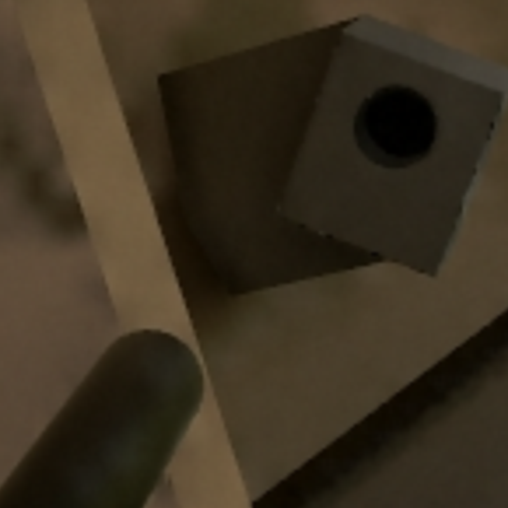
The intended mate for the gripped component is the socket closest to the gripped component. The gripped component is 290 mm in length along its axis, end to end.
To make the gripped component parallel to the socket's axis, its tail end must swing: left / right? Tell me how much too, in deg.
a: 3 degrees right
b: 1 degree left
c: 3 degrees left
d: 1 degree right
c
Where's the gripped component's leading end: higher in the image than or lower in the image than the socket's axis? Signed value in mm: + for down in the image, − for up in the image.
-2.7
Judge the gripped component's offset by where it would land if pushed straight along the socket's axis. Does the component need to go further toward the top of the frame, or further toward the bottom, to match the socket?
Further toward the bottom
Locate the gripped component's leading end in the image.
(150,383)
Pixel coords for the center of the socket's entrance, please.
(395,127)
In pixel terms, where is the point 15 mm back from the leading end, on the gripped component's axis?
(116,432)
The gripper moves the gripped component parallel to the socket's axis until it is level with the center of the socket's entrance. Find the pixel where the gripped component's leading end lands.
(405,111)
